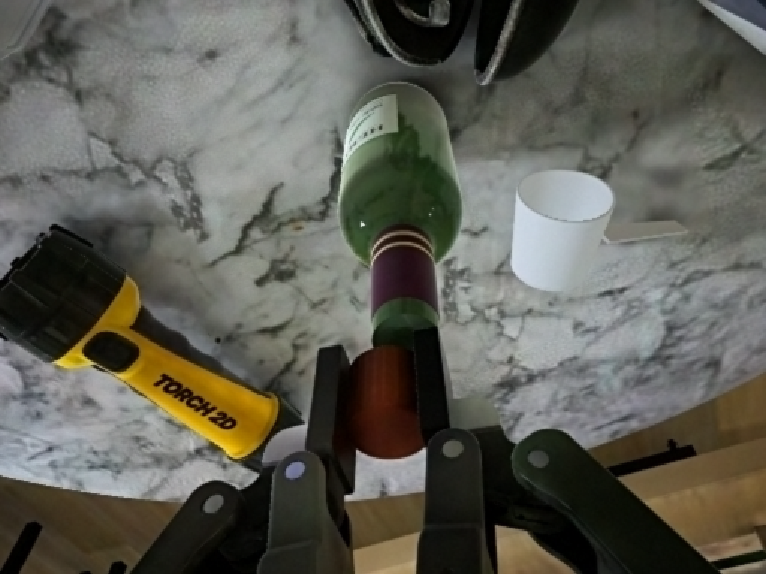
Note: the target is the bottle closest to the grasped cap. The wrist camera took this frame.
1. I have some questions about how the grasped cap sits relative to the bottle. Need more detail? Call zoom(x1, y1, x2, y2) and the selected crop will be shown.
zoom(280, 280, 450, 450)
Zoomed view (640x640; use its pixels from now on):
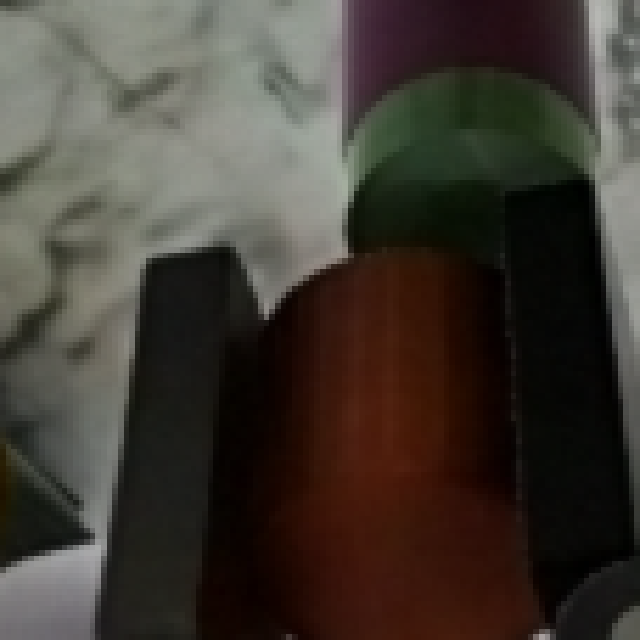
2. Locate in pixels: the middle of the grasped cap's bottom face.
[409, 357]
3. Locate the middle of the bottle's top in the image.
[475, 231]
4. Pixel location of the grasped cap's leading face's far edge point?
[413, 460]
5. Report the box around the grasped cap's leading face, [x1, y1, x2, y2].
[258, 246, 561, 460]
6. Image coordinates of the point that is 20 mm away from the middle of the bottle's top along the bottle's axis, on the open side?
[483, 418]
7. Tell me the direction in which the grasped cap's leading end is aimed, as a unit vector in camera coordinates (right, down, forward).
[0.00, -0.61, 0.80]
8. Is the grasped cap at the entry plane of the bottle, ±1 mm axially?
no
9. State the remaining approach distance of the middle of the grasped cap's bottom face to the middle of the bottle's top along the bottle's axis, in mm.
6.0 mm
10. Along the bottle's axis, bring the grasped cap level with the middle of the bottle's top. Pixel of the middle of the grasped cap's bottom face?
[408, 304]
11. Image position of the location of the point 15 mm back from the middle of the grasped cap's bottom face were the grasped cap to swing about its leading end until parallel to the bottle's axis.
[410, 504]
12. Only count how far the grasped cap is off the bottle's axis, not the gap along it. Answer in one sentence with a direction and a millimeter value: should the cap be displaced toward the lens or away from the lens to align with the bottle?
It should be displaced 7.7 mm toward the lens.
